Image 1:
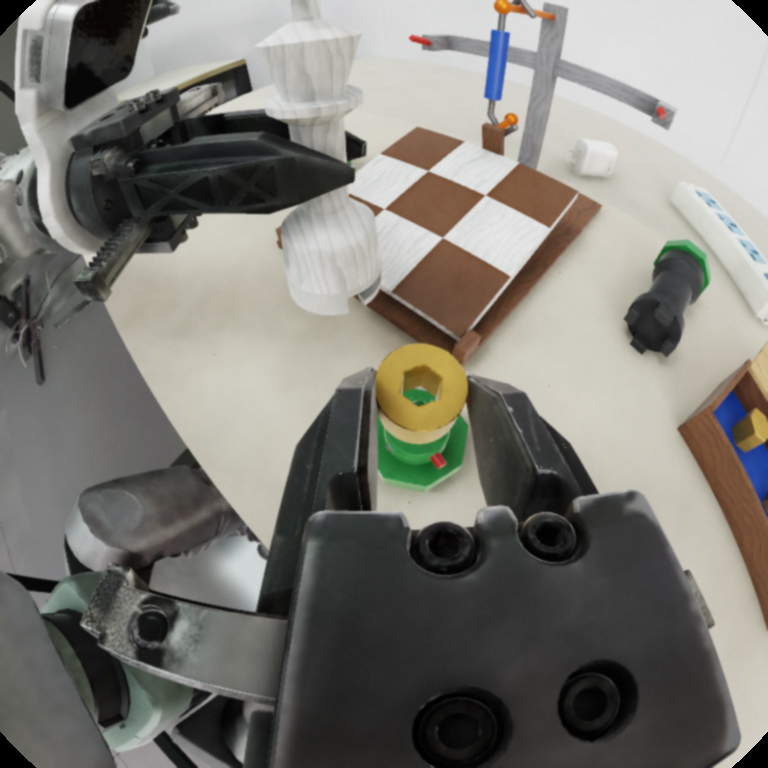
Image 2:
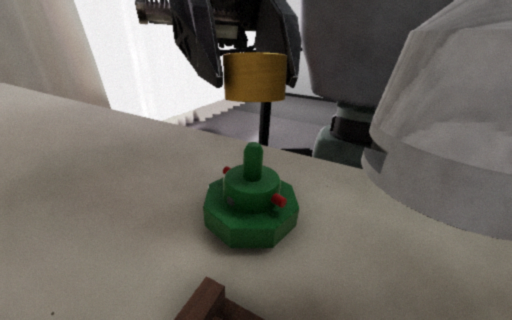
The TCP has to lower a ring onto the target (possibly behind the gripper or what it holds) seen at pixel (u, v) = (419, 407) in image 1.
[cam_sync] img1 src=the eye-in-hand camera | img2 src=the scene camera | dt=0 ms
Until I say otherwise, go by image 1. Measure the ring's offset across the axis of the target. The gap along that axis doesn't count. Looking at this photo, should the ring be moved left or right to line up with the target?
It should be moved right.

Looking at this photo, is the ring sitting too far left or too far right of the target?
It's sitting too far left.

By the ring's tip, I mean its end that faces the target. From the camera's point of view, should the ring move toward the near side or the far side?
Toward the far side.

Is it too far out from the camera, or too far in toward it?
Too far in toward the camera, 7 mm.

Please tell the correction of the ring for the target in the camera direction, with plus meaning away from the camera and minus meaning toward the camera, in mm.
+7 mm

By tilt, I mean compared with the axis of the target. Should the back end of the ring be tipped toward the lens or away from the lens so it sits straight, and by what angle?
Away from the lens, 7°

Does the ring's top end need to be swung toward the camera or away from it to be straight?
The top end needs to be swung away from the camera.
